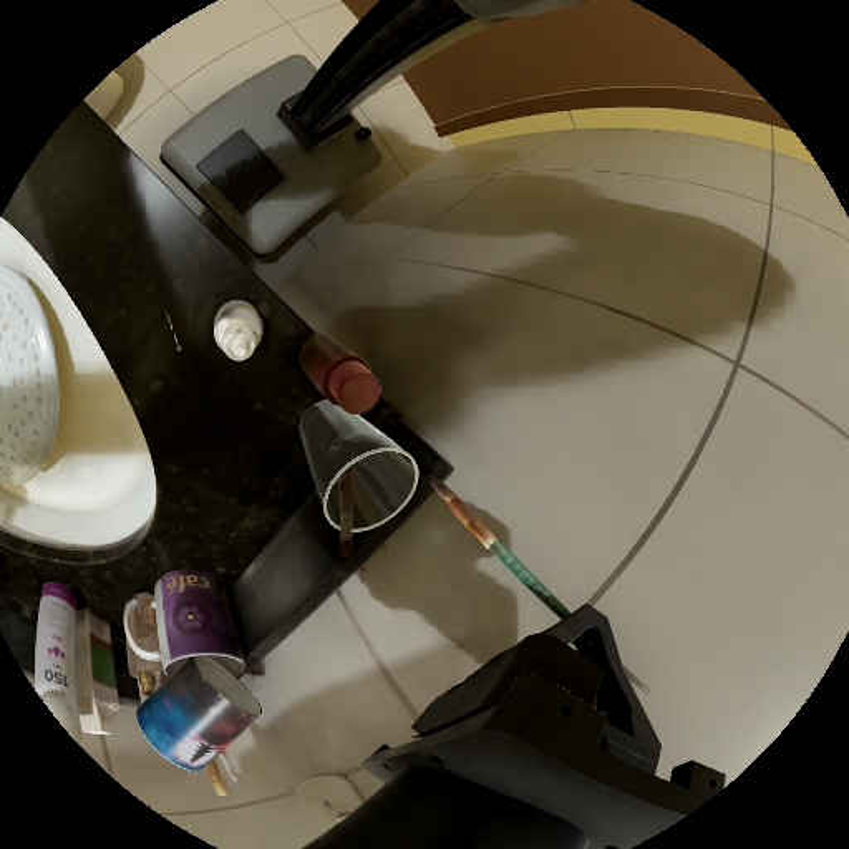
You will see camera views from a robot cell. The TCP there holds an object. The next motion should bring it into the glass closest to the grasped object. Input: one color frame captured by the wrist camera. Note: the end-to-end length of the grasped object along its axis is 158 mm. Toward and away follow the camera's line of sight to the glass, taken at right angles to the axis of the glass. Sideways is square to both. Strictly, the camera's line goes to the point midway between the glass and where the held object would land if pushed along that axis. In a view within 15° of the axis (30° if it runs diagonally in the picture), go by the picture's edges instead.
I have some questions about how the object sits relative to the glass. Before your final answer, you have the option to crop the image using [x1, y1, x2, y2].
[260, 320, 540, 600]
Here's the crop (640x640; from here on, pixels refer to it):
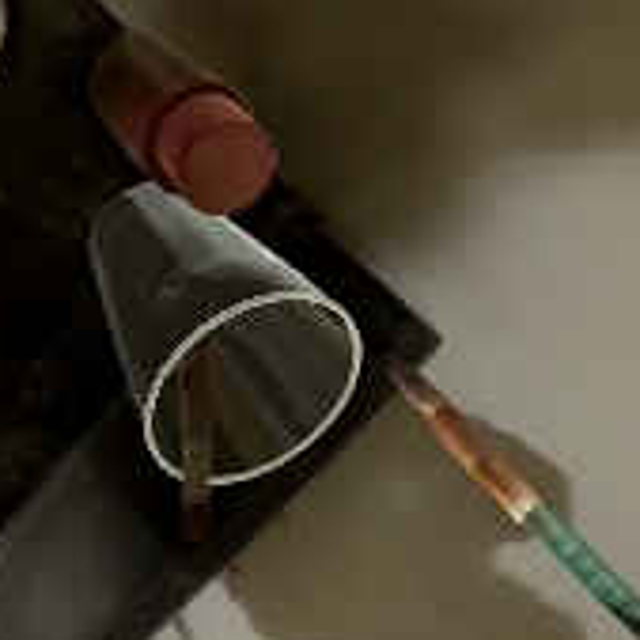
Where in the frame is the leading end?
(390, 359)
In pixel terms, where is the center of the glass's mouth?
(259, 397)
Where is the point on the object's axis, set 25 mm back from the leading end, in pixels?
(456, 429)
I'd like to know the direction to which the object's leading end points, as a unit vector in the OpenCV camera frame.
[-0.58, -0.53, 0.62]
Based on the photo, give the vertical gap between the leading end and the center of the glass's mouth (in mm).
29.4
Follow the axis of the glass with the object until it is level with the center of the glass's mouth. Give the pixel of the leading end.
(327, 295)
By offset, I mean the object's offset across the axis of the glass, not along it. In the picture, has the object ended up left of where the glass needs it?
No
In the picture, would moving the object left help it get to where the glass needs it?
Yes
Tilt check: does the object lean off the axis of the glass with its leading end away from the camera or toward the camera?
toward
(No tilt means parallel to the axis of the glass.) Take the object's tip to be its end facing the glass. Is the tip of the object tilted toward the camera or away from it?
toward
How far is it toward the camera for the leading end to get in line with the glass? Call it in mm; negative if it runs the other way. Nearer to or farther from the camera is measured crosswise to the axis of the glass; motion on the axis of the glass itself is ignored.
-13.9
